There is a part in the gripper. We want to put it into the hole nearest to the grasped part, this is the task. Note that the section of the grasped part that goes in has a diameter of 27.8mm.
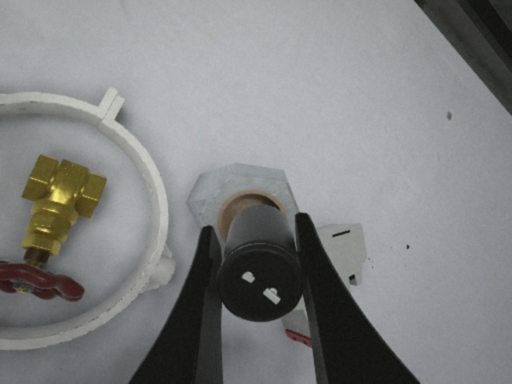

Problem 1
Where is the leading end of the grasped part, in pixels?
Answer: [260, 232]
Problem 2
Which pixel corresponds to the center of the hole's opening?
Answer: [252, 223]
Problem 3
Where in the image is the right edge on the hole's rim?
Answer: [283, 224]
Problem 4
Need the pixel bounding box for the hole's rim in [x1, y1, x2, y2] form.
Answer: [221, 193, 283, 251]
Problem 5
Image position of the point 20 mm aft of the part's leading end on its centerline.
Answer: [260, 253]
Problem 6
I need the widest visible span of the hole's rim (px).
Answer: 62
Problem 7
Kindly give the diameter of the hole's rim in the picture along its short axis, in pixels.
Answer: 57
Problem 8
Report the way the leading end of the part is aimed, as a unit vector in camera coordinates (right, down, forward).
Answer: [0.02, -0.29, 0.96]
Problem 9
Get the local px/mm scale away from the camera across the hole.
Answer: 1.9
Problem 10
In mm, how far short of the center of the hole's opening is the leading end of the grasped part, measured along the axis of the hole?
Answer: 19 mm
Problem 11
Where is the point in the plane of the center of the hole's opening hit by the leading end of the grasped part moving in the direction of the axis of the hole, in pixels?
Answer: [260, 217]
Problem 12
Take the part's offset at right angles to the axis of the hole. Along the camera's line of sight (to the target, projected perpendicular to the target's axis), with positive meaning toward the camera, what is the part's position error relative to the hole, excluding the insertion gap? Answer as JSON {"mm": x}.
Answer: {"mm": 3}
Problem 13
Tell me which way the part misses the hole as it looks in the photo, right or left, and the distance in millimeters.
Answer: Right, 4 millimeters
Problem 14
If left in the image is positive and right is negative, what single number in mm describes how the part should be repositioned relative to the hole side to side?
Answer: +4 mm
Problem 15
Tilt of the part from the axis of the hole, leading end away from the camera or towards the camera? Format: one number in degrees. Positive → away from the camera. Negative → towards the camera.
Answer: 1
